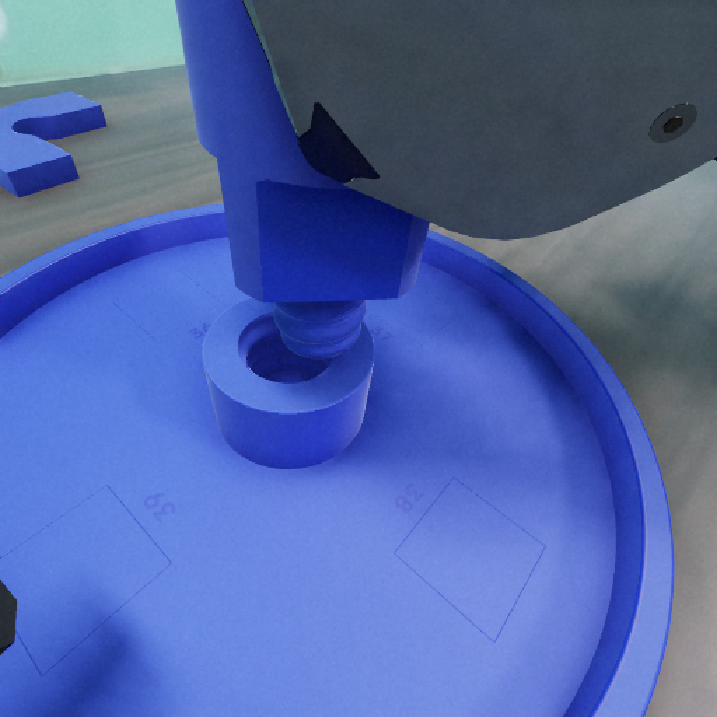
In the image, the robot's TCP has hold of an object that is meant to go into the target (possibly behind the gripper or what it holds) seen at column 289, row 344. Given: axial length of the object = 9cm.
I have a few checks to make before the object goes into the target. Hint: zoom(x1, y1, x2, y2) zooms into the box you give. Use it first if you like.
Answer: zoom(180, 120, 550, 490)
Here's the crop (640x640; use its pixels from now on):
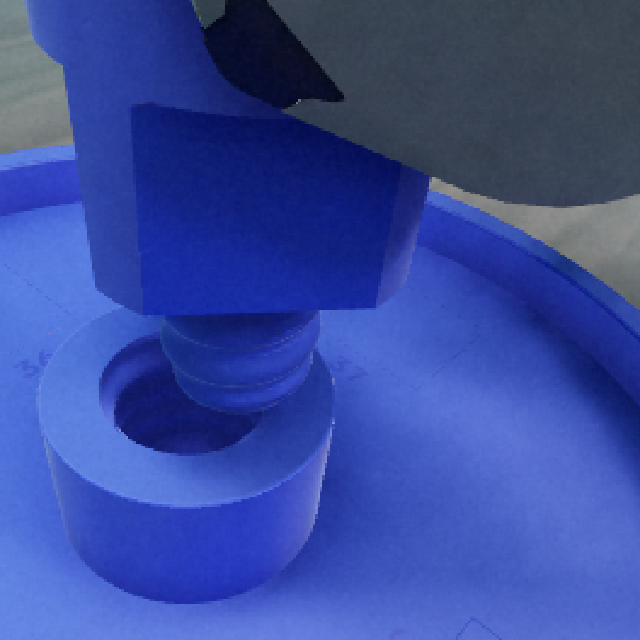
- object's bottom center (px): (236, 376)
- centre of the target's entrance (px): (188, 387)
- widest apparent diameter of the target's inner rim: 177 px
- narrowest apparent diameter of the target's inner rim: 124 px
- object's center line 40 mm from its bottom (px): (245, 112)
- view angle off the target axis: 45°
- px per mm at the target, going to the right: 6.9
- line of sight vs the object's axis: 46°
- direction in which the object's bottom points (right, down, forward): [-0.09, 0.69, 0.72]
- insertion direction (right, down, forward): [-0.10, 0.68, 0.72]
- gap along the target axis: 1.7 mm
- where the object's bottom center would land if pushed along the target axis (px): (235, 384)
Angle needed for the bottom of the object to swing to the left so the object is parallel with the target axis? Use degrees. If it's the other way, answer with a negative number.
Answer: 0
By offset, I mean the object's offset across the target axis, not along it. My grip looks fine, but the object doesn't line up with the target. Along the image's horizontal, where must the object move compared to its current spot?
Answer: To the left of it.
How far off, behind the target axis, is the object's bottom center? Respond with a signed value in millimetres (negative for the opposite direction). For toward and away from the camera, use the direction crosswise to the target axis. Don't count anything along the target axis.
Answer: 0.8
